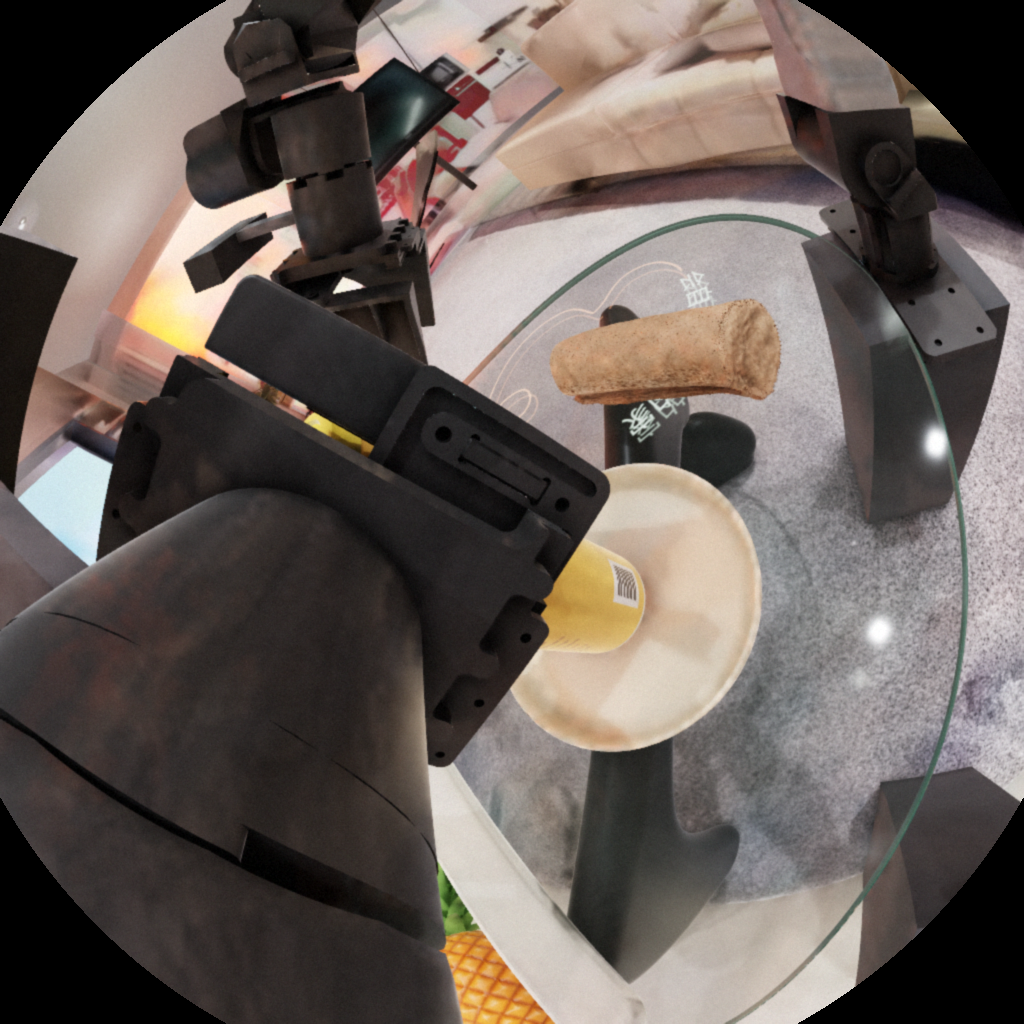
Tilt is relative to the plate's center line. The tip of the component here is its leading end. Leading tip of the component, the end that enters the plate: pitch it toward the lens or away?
Toward the lens
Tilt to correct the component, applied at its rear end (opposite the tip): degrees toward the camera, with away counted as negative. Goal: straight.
-5°
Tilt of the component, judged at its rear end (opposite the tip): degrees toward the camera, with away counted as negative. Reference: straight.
5°
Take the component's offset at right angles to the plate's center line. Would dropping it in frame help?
No
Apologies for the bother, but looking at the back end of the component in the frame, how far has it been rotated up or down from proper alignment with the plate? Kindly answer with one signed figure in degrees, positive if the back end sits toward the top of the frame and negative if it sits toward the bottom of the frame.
-2°
